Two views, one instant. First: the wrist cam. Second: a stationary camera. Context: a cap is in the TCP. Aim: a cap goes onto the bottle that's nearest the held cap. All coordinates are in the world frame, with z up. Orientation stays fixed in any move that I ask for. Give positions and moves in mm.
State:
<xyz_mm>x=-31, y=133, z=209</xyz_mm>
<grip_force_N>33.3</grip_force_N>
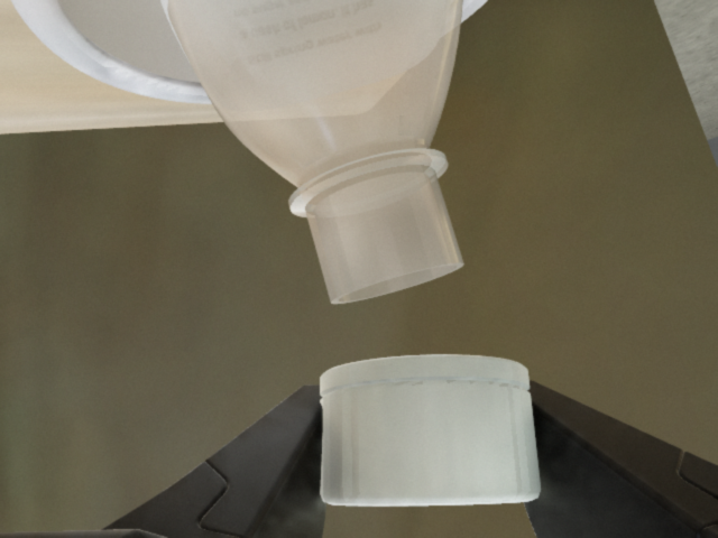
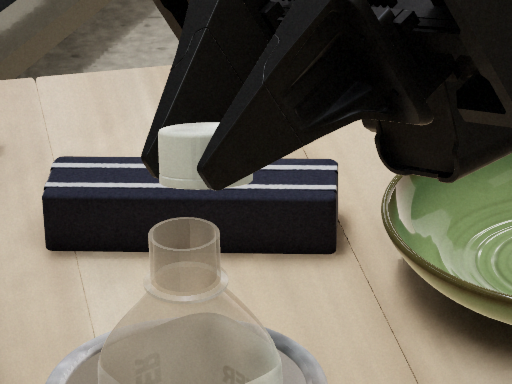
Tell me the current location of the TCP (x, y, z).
x=-31, y=133, z=209
